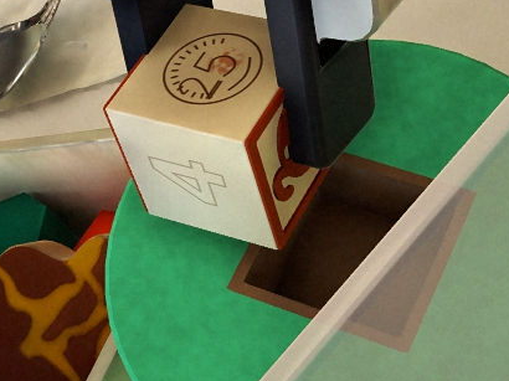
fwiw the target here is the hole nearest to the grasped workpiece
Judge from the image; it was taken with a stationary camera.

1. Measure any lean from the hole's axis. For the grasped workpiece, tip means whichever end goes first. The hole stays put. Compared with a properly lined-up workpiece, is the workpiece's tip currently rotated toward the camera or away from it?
The tip is rotated 10° toward the camera.
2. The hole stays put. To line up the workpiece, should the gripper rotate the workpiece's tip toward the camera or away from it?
Rotate the tip 10° away from the camera.
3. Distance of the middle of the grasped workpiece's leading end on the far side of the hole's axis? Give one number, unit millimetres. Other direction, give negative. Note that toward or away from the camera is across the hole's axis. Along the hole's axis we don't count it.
15
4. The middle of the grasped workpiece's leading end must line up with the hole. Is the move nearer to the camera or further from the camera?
nearer
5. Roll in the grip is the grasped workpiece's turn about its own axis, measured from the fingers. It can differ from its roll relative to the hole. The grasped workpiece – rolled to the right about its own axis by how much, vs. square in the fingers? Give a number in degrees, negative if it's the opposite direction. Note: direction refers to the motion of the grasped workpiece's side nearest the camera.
1
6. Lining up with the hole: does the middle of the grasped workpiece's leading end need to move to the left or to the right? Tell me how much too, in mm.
16 mm right
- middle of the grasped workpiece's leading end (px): [247, 176]
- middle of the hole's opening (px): [352, 240]
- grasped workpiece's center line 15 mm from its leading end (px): [229, 123]
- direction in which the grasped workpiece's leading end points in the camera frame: [0.19, 0.69, 0.70]
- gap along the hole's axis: 9 mm
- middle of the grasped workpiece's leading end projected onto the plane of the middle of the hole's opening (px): [255, 200]
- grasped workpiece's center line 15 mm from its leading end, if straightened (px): [232, 133]
